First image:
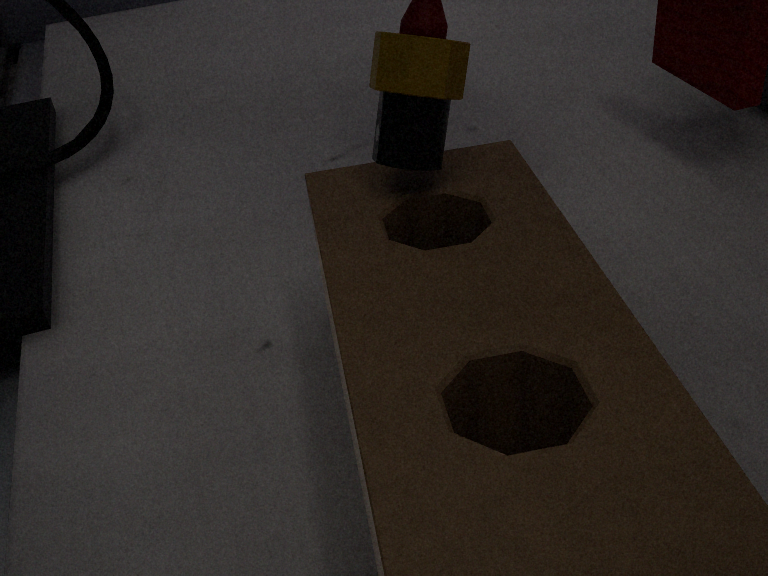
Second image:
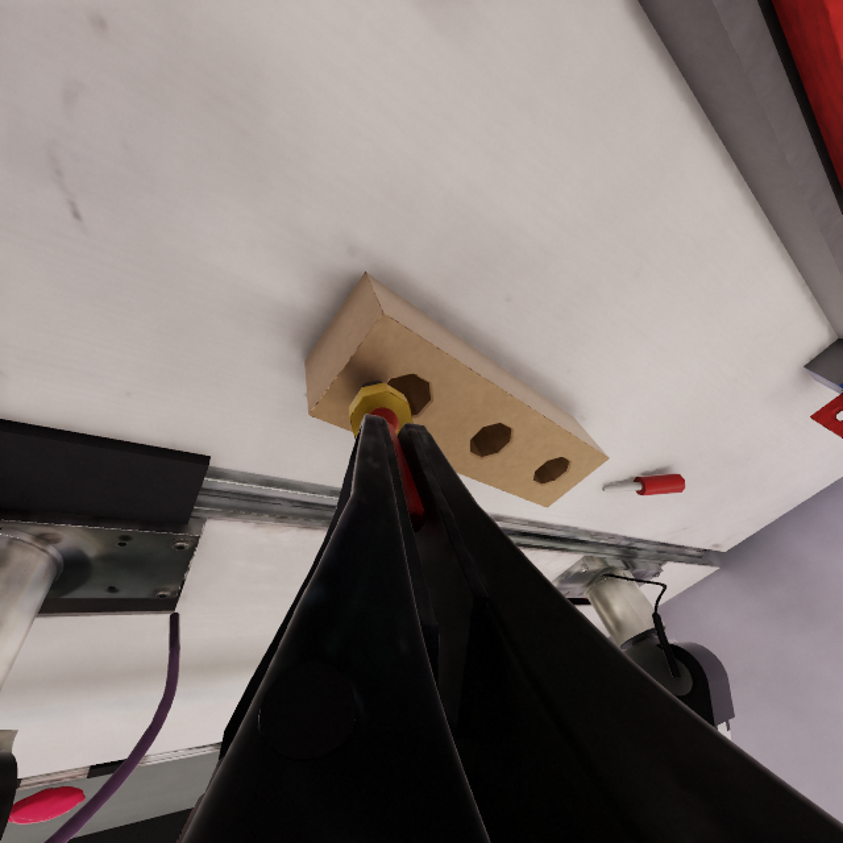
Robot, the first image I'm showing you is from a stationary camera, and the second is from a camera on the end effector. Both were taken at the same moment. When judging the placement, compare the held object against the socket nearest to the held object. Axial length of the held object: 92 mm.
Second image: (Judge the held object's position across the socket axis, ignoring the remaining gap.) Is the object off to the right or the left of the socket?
It's off to the left.

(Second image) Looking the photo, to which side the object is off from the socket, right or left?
Left

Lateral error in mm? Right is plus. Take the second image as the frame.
-12.5 mm

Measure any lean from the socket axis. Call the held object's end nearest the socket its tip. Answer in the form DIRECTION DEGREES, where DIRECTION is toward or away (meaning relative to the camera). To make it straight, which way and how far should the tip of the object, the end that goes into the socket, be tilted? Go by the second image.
toward 23

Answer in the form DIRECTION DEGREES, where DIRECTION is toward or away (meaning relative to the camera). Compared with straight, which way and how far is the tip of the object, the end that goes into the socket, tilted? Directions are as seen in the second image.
away 23

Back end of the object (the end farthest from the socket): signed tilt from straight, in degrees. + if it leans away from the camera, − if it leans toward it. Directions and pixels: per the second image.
-23°

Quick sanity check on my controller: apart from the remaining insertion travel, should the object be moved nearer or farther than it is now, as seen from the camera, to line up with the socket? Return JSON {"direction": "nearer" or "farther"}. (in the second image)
{"direction": "farther"}
